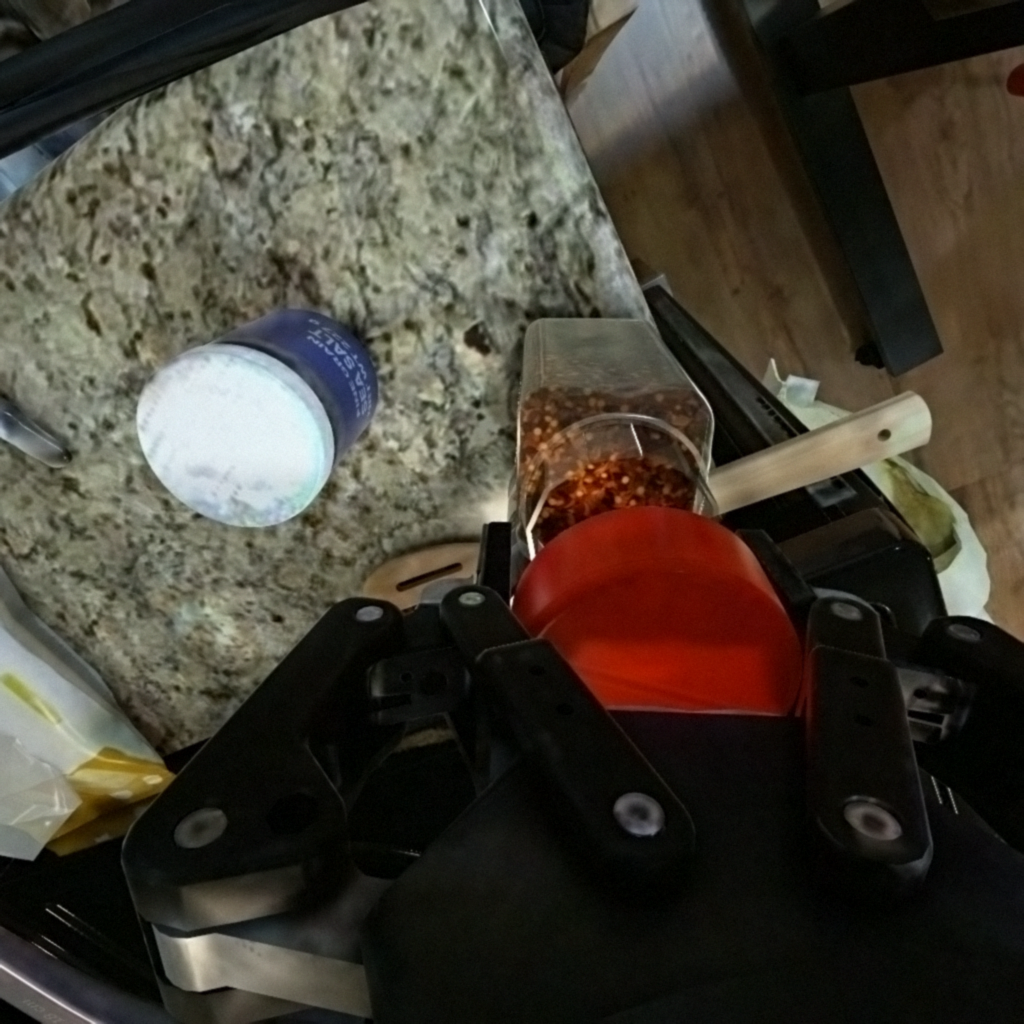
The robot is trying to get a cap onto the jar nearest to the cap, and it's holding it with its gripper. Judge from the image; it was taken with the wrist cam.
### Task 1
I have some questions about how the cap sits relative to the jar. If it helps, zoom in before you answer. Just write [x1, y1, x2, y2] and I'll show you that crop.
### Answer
[430, 340, 830, 740]
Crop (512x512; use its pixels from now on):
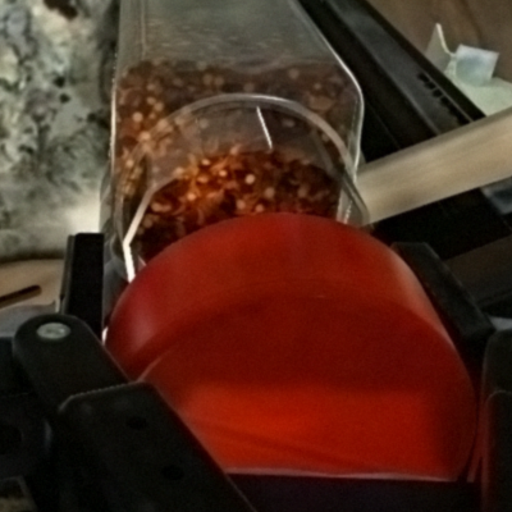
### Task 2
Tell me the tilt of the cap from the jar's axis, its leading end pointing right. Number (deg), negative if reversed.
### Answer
0
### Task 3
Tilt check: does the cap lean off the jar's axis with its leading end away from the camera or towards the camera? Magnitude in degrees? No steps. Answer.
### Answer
0°
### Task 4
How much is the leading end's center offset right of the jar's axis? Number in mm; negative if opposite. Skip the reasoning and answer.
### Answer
-1
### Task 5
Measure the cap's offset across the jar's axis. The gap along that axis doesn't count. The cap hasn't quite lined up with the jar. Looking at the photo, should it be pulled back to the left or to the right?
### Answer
It should be pulled back to the right.
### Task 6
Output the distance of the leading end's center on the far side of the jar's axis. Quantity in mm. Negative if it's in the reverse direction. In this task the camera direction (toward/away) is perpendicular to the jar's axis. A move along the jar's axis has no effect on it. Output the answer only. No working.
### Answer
3
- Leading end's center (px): (265, 356)
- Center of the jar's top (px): (246, 256)
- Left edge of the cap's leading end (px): (108, 386)
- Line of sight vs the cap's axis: 39°
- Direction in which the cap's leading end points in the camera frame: [0.03, -0.47, 0.88]
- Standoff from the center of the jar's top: 28 mm
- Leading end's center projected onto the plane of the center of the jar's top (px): (246, 269)
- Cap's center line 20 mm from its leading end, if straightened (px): (284, 438)
